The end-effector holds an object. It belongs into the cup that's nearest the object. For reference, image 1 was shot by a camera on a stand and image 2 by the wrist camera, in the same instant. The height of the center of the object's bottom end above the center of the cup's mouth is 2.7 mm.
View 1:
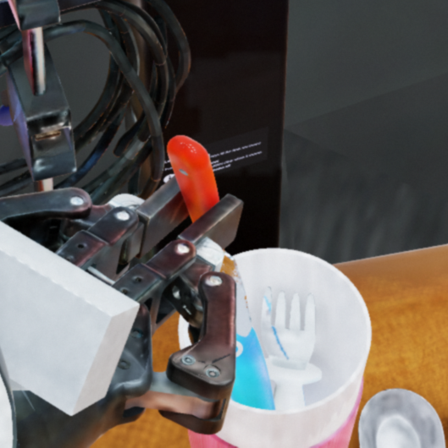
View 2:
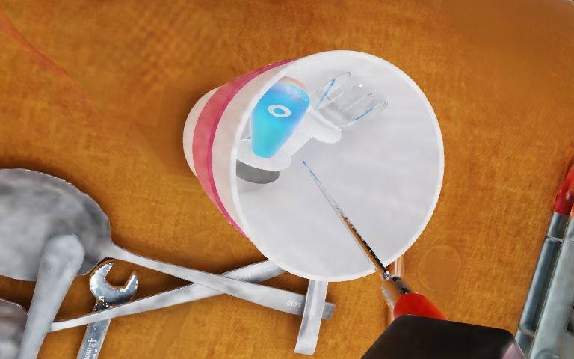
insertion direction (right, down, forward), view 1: [-0.01, 0.59, 0.81]

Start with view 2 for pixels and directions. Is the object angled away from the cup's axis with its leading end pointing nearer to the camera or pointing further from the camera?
further

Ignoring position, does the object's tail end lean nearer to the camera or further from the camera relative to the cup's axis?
nearer
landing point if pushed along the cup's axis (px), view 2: (303, 164)

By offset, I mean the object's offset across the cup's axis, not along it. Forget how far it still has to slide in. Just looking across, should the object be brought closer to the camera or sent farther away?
farther away

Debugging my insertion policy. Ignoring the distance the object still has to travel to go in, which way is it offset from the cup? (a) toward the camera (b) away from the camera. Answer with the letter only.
a

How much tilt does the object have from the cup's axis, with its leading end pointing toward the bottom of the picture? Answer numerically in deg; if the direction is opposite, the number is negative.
-10
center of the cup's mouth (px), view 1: (275, 329)
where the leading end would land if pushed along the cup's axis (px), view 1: (241, 338)
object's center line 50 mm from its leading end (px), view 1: (229, 296)
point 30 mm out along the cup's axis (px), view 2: (377, 177)
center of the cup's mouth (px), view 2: (343, 168)
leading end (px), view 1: (241, 335)
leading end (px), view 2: (305, 165)
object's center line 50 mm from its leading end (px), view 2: (333, 204)
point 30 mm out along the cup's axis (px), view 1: (276, 294)

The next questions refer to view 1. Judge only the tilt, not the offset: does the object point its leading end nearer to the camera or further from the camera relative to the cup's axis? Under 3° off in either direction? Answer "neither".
further

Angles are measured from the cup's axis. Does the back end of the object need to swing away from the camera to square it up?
Yes
